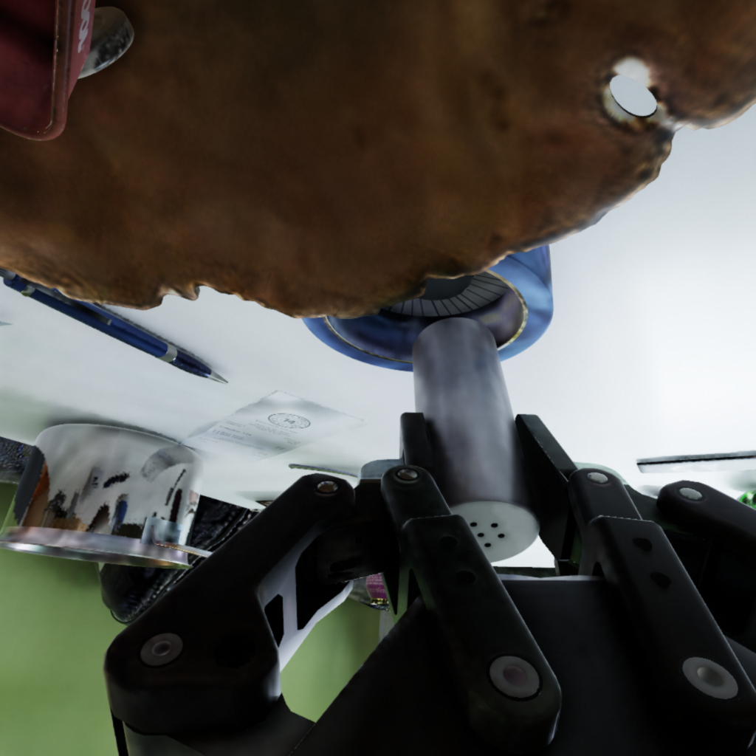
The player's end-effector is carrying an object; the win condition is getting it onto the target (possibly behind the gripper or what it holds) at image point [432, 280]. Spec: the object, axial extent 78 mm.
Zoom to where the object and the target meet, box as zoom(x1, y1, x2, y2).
zoom(170, 210, 610, 650)
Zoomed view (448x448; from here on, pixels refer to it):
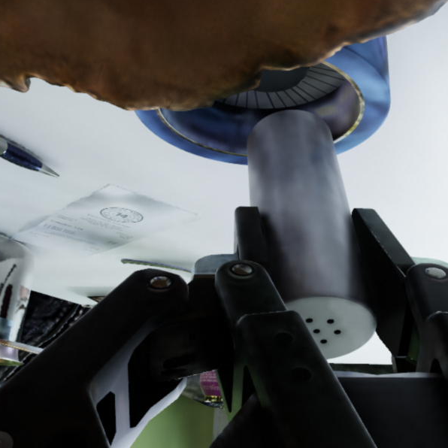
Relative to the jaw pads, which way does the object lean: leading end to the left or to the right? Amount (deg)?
1° right
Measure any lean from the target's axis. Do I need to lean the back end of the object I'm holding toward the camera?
No.
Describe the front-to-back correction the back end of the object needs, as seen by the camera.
Leaning away from the camera
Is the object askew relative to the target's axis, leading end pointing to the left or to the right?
left
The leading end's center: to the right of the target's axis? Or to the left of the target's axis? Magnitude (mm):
8.9 mm right
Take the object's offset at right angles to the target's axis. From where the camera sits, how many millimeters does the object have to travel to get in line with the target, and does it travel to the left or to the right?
8.9 mm, to the left
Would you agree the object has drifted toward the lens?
No
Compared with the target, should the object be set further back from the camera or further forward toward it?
Further forward
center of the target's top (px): (267, 71)
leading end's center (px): (289, 144)
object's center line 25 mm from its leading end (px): (296, 191)
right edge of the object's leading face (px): (332, 143)
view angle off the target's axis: 55°
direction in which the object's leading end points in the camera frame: [0.02, -0.66, 0.75]
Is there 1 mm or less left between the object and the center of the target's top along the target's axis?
no
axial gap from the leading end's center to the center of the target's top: 25.0 mm
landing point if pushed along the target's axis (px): (290, 87)
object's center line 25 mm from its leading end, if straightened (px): (287, 207)
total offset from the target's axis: 13.6 mm
